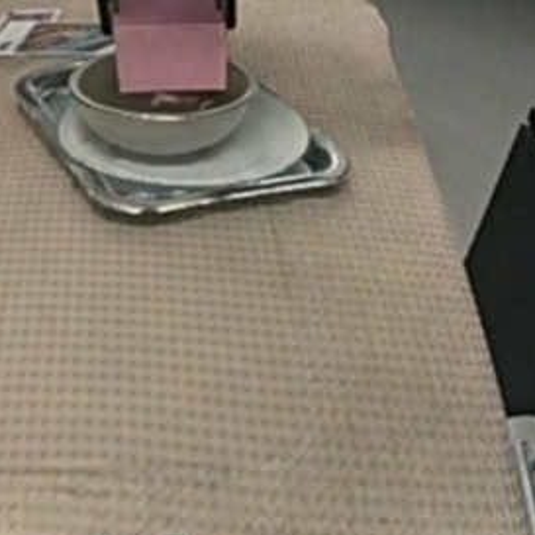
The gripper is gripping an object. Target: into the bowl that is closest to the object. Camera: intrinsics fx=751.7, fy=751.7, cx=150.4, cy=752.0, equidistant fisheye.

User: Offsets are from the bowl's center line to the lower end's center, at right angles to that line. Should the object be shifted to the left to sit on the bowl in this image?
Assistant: Yes

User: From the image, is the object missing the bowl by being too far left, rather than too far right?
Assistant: No

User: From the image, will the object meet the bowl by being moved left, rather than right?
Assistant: Yes

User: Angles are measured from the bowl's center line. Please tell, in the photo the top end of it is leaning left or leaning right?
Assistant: left

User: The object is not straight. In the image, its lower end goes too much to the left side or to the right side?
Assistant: right
